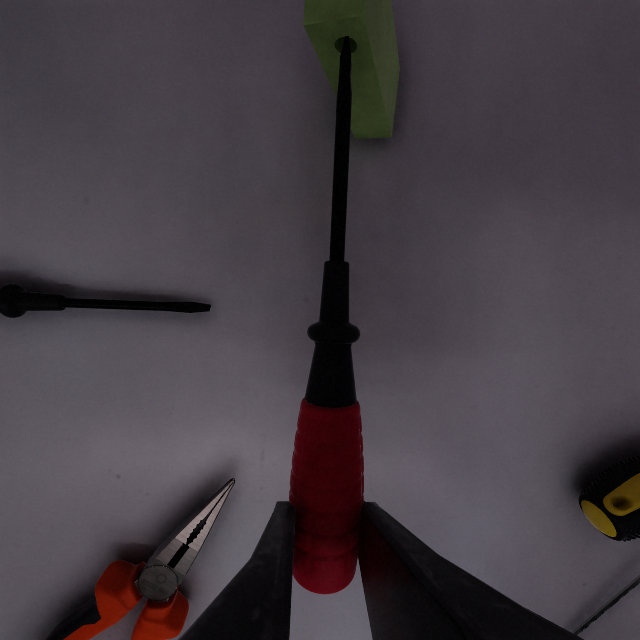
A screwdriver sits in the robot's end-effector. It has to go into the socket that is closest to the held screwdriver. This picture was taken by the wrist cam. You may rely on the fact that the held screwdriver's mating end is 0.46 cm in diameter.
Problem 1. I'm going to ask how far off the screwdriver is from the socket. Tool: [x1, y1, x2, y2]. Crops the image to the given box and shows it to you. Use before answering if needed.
[260, 0, 440, 180]
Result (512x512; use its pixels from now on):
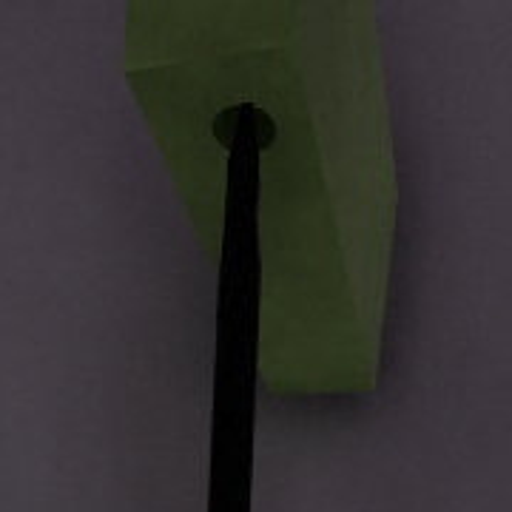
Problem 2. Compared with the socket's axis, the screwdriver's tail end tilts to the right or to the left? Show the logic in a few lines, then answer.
Leading end at (247, 106)
30 mm back along its center line: (233, 403)
If it were straight, that would be at (216, 406)
The difference has a component of 17.4 px to the right
At about 9.44 px/mm, that's 17.4 / 9.44 = 1.8 mm
Its tail end leans asin(1.8 / 30) = 3° that way, so its leading end points to the left
So: right
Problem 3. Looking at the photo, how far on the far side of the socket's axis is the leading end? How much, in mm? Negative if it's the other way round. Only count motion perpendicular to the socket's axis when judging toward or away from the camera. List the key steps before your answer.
Leading end at (247, 106), socket at (244, 130)
Gap along the axis ≈ 2.5 mm
Pushed straight in, it lands at (250, 80)
Its miss has a component of 49.9 px nearer to the camera
Scale that way ≈ 7.28 px/mm
Offset = 49.9 / 7.28 = 6.9 mm
So: -6.9
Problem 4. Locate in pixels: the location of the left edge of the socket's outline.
(212, 126)
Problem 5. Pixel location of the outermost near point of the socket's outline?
(246, 105)
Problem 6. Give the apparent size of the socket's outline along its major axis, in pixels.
64 px
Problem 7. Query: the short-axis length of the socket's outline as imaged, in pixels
48 px
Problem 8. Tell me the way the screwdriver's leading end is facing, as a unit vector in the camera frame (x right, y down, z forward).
[0.04, -1.00, -0.05]
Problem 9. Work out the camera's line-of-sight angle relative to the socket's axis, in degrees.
55°
